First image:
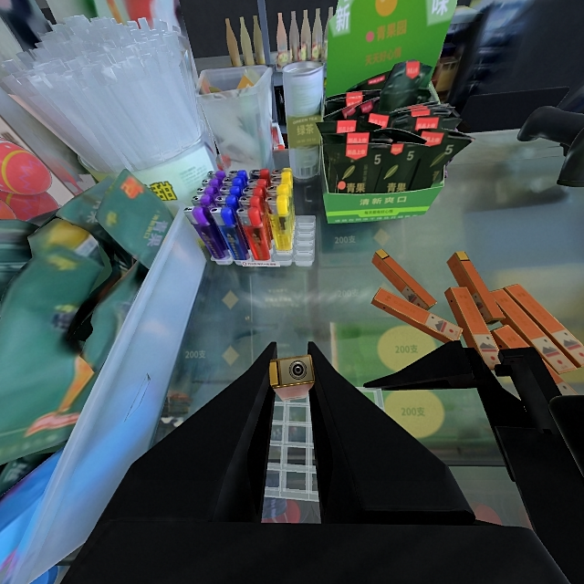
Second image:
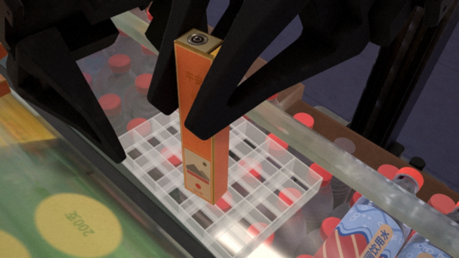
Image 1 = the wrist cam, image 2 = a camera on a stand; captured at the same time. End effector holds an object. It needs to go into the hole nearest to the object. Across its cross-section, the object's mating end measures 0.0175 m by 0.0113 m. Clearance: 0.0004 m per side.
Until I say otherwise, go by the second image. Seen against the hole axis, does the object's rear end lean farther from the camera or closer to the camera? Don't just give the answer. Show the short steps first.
If it were straight, the object would be seen about 35° from end-on
It's seen about 38° from end-on
Its rear end leans 38 - 35 = 3° farther from the camera, so its bottom points closer to the camera
Final answer: Farther

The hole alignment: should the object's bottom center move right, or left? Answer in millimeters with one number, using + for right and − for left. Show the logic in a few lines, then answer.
Bottom at (206, 189), hole at (202, 209)
Gap along the axis ≈ 20.1 mm
Pushed straight in, it lands at (204, 212)
Its miss has a component of 2.7 px right
Scale that way ≈ 1.98 px/mm
Offset = 2.7 / 1.98 = 1.4 mm
Final answer: -1.4

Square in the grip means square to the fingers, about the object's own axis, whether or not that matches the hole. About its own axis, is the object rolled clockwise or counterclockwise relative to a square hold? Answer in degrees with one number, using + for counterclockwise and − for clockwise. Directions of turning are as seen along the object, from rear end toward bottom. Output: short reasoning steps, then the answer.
Across its bottom, its midline runs from (191, 180) to (221, 198)
Square in the fingers, that would run from (193, 179) to (219, 199)
So it's rolled about 8° counterclockwise
Final answer: 8

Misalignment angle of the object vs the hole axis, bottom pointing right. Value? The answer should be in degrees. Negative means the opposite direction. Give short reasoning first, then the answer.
Bottom at (206, 189)
50 mm back along its center line: (204, 110)
If it were straight, that would be at (209, 114)
The difference has a component of 5.3 px left
At about 2.58 px/mm, that's 5.3 / 2.58 = 2.1 mm
Its rear end leans asin(2.1 / 50) = 2° that way, so its bottom points right
Final answer: 2

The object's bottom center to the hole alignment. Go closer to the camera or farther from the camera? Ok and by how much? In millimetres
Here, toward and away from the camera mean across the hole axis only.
1.6 mm farther

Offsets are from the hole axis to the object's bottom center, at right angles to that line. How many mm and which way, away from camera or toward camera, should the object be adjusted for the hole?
1.6 mm away from the camera.

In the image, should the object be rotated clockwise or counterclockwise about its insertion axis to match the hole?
clockwise
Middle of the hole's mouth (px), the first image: (297, 394)
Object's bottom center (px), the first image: (293, 391)
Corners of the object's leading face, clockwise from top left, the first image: (280, 384), (303, 381), (306, 398), (282, 401)
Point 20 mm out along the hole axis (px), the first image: (296, 391)
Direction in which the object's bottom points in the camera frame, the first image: [0.01, 0.52, 0.86]
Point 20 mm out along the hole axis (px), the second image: (203, 186)
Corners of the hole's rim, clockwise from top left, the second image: (180, 205), (199, 191), (224, 213), (205, 229)
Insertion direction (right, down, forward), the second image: [-0.07, 0.68, 0.73]
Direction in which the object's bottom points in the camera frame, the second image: [-0.03, 0.72, 0.70]
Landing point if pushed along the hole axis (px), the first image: (294, 393)

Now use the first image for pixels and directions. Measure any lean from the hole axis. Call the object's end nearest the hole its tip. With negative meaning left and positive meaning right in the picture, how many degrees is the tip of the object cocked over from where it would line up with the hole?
-4°
